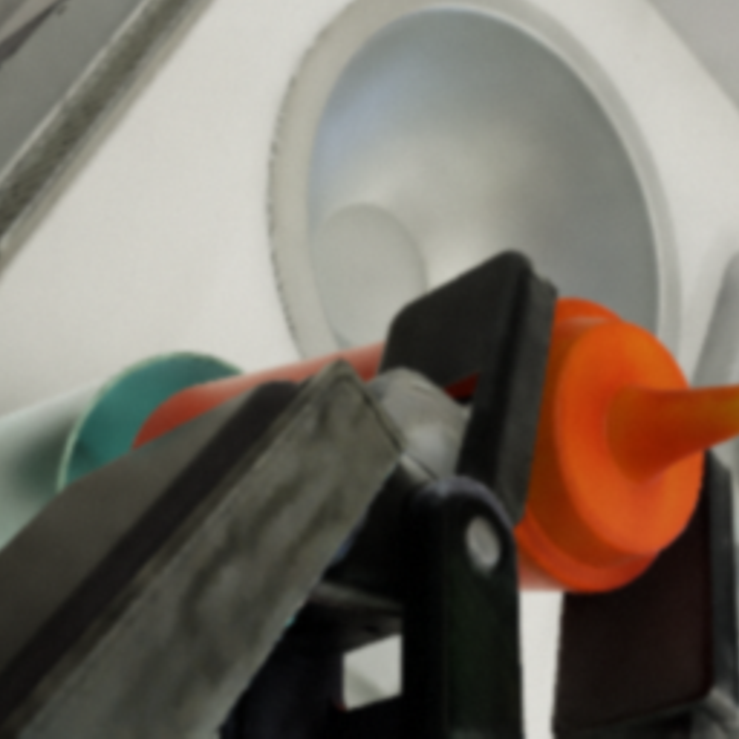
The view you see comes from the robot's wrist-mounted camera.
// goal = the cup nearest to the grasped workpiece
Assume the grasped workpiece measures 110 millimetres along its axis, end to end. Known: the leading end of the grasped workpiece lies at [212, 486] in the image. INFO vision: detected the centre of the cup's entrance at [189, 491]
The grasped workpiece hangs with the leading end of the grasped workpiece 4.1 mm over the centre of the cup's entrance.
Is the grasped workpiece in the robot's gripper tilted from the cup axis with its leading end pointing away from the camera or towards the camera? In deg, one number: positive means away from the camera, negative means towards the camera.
-0.8
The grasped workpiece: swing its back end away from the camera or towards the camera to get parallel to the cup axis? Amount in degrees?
0.8° towards
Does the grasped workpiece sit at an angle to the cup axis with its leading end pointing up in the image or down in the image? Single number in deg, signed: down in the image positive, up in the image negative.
+0.7
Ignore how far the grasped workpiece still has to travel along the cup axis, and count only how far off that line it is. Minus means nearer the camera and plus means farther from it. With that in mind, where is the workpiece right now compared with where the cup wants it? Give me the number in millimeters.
+2.0 mm
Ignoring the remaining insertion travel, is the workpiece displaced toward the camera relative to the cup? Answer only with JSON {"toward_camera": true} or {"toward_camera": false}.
{"toward_camera": false}
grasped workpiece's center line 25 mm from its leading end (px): [300, 475]
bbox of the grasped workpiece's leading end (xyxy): [120, 384, 295, 593]
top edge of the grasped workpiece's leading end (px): [206, 384]
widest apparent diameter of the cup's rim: 275 px
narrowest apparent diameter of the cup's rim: 233 px
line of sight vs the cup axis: 30.7°
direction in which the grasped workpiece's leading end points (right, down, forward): [-0.67, 0.25, 0.70]
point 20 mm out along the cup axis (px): [255, 485]
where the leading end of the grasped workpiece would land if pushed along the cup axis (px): [199, 488]
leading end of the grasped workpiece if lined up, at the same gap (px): [202, 490]
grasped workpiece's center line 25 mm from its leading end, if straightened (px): [299, 477]
